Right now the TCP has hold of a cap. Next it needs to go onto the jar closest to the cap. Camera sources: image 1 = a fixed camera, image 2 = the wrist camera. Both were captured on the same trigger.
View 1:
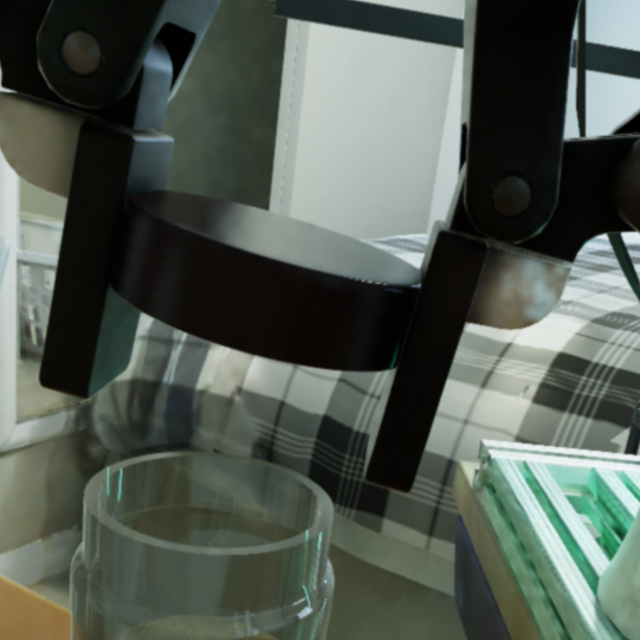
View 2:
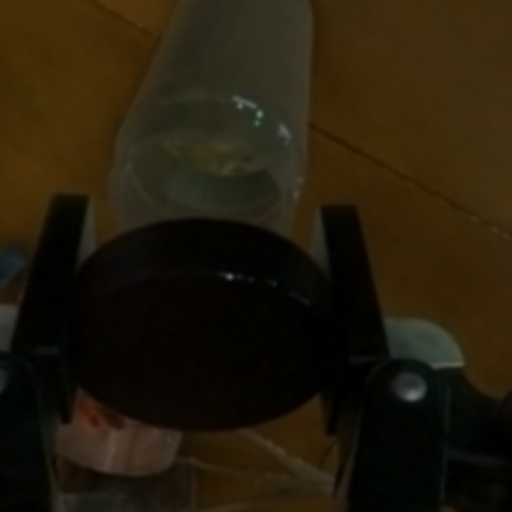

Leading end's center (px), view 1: (263, 316)
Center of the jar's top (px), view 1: (212, 496)
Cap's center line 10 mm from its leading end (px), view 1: (279, 249)
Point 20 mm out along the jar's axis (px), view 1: (222, 374)
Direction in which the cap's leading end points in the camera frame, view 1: [-0.28, 0.89, 0.37]
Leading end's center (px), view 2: (201, 310)
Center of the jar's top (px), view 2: (199, 206)
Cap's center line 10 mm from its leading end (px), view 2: (200, 356)
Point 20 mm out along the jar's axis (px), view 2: (182, 276)
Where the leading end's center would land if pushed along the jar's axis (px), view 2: (224, 201)
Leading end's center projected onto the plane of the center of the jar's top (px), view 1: (245, 496)

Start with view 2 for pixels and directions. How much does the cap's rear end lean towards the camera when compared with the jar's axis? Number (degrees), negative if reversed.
1

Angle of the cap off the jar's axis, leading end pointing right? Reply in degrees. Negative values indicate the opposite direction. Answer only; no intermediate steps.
-8

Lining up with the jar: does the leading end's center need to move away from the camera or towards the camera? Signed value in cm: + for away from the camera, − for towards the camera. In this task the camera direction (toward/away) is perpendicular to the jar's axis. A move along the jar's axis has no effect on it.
0.27

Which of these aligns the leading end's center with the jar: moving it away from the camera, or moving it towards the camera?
Away

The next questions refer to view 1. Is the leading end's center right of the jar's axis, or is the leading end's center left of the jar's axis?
Right

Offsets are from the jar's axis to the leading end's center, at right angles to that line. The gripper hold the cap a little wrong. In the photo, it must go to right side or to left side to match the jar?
Left side
